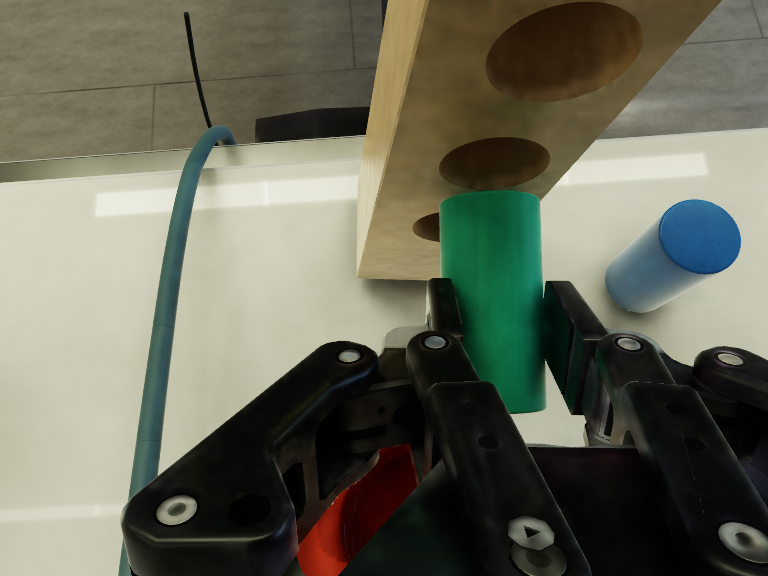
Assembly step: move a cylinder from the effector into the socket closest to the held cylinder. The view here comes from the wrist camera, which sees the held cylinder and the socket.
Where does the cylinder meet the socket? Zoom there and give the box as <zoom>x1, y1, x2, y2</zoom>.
<zoom>330, 80, 680, 430</zoom>
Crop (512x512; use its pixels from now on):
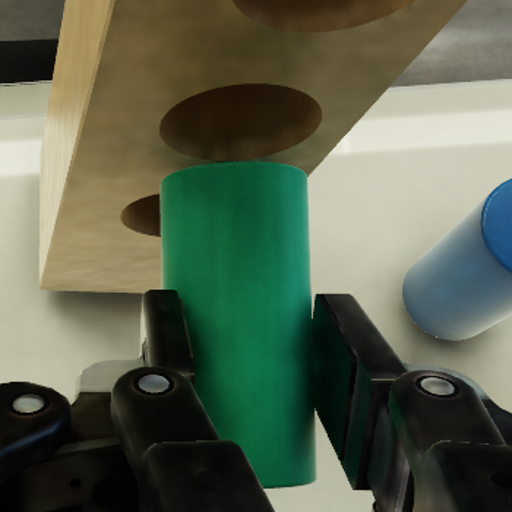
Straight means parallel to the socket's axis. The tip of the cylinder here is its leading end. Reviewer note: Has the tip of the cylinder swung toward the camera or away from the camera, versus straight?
The tip has swung 10° toward the camera.
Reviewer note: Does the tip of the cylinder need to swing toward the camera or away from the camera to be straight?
The tip needs to swing 10° away from the camera.
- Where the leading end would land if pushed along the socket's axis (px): [231, 153]
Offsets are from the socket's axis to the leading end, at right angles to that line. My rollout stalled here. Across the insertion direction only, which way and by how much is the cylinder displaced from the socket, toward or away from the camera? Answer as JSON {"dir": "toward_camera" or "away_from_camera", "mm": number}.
{"dir": "away_from_camera", "mm": 11.6}
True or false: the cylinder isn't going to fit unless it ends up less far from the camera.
True
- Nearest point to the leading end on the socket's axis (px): [241, 153]
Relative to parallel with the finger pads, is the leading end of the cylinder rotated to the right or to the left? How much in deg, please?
Left, 1°
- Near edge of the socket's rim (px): [237, 84]
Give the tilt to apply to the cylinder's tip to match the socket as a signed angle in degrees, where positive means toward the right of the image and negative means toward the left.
-2°
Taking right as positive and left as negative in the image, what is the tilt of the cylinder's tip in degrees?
2°
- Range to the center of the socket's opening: 16.9 cm
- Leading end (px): [232, 179]
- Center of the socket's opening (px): [239, 125]
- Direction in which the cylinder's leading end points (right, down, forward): [-0.01, -1.00, 0.09]
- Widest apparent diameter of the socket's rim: 164 px
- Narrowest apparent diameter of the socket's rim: 75 px
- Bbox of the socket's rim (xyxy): [159, 83, 321, 160]
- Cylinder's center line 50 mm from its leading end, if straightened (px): [247, 423]
